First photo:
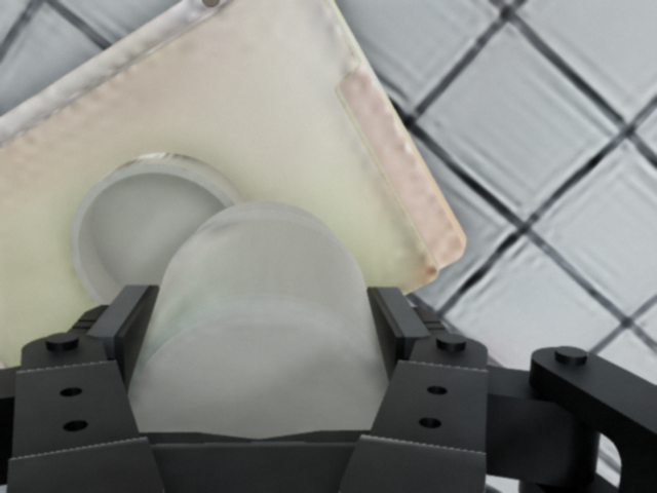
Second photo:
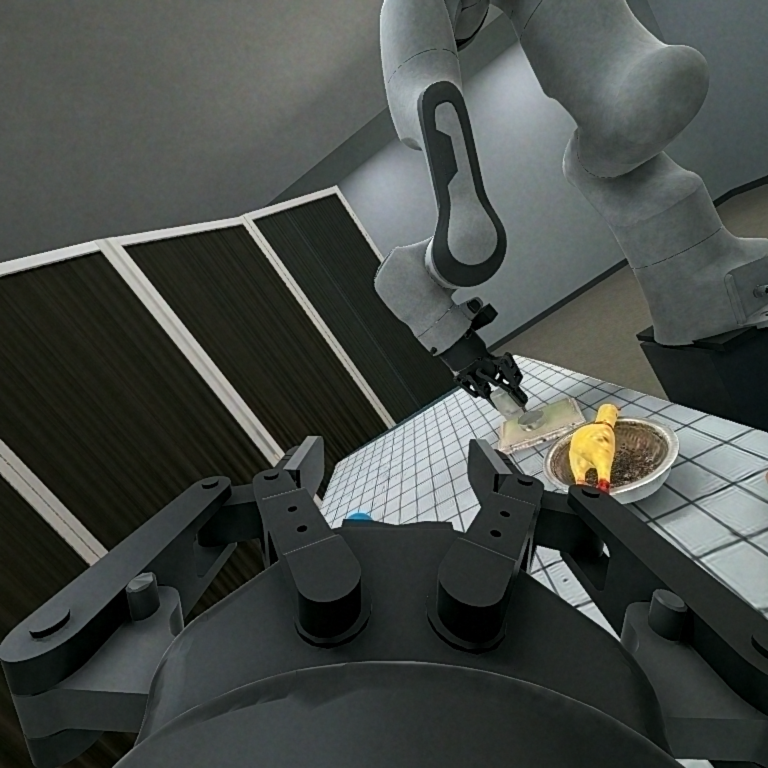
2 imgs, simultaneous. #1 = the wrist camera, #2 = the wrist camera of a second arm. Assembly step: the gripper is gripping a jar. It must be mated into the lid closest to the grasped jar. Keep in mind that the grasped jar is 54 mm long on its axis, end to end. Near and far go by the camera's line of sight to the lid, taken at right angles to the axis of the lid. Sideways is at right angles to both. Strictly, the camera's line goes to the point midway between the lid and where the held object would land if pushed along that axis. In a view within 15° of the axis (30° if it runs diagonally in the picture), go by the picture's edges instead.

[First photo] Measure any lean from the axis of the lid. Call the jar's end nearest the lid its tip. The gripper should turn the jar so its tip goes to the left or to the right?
So the tip goes to the right.
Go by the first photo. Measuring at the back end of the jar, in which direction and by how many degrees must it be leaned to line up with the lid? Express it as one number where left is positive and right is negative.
+5°
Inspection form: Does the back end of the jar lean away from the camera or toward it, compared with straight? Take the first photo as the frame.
The back end leans 3° away from the camera.
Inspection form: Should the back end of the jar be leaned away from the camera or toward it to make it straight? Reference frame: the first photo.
The back end should be leaned 3° toward the camera.
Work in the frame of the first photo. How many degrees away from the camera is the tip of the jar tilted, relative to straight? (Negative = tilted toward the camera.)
-3°
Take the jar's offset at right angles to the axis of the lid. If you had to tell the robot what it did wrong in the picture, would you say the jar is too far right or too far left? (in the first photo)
I'd say it's too far right.
